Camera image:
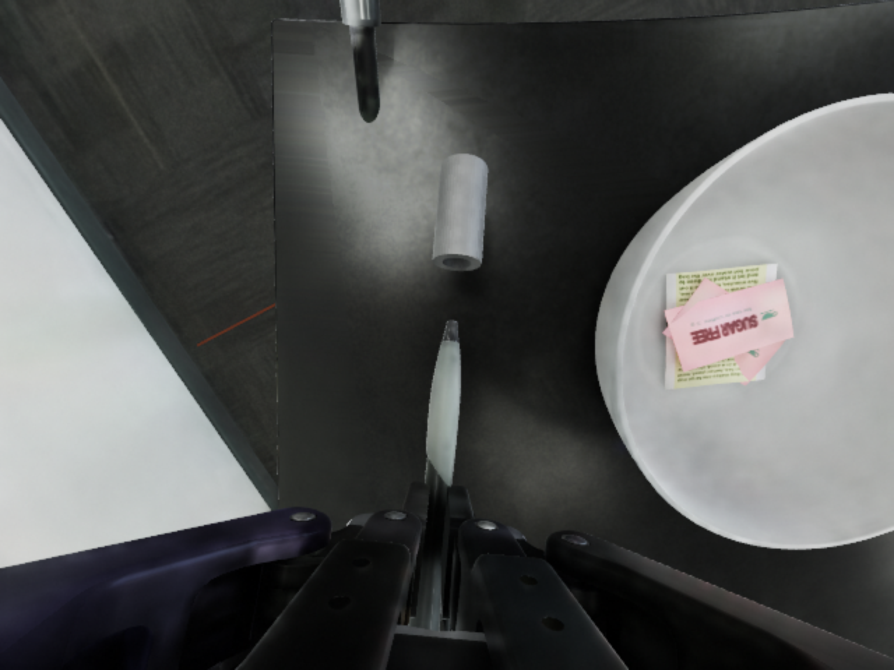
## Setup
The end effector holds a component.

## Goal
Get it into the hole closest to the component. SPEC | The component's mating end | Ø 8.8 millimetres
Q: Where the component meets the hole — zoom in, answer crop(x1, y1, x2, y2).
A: crop(370, 220, 580, 430)
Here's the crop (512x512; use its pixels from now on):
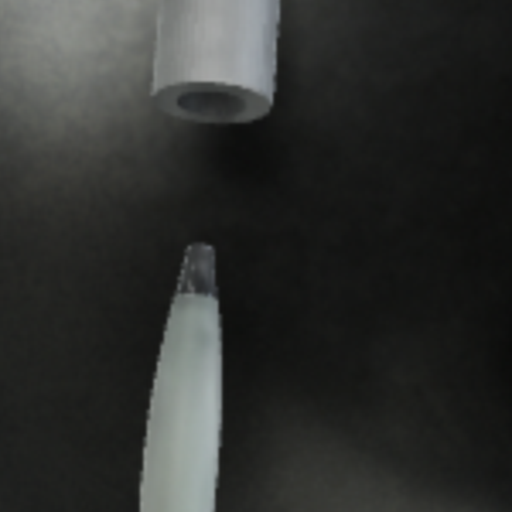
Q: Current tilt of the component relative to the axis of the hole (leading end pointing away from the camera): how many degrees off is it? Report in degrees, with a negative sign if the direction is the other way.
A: +6.1
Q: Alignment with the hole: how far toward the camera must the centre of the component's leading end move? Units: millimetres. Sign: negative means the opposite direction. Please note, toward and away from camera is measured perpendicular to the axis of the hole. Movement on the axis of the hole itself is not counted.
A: +5.7
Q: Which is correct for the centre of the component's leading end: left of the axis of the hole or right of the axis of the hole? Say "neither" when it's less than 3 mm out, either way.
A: neither
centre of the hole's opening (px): [211, 104]
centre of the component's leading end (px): [200, 246]
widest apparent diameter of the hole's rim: 71 px
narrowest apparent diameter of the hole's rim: 25 px
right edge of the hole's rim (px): [247, 106]
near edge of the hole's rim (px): [212, 91]
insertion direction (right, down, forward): [0.08, -0.99, 0.13]
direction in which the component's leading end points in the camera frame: [0.09, -0.97, 0.24]
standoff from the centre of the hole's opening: 21.1 mm
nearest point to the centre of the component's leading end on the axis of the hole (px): [201, 240]
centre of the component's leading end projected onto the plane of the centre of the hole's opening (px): [210, 116]
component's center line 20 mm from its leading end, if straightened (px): [191, 375]
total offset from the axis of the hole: 5.7 mm
